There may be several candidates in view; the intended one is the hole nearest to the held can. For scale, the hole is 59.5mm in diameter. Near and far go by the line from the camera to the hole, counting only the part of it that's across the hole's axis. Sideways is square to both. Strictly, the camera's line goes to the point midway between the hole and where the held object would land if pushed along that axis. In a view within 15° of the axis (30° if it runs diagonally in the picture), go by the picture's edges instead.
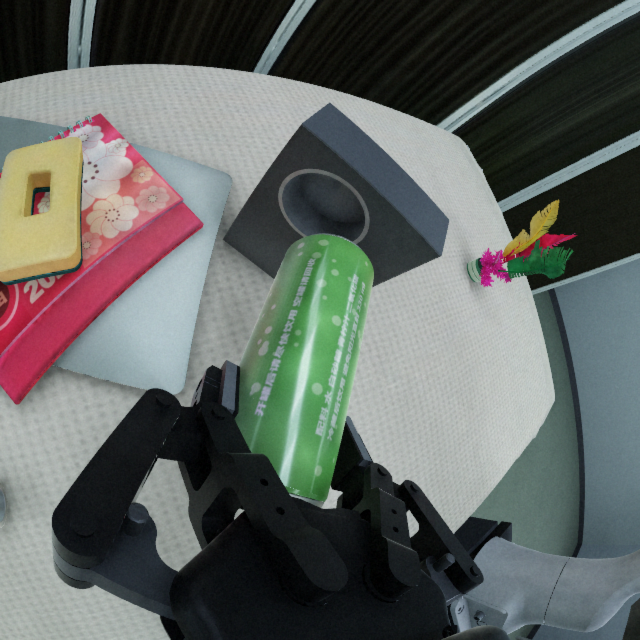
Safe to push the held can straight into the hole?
No. Tilt the held can's tail end 8° left and 7° to the far side, pivoting on its leading end. Shift the held can 22.2 mm left and 6.8 mm to the near side. Then guide it straight in.
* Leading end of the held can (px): (330,262)
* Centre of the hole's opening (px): (321,211)
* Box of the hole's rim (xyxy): [282, 172, 364, 245]
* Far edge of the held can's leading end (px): (316,283)
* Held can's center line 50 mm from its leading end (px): (310,328)
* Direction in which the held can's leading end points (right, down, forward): [0.23, -0.81, 0.54]
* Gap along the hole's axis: 27.7 mm
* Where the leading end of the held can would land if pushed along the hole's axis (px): (346,234)
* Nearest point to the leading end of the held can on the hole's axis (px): (303,238)
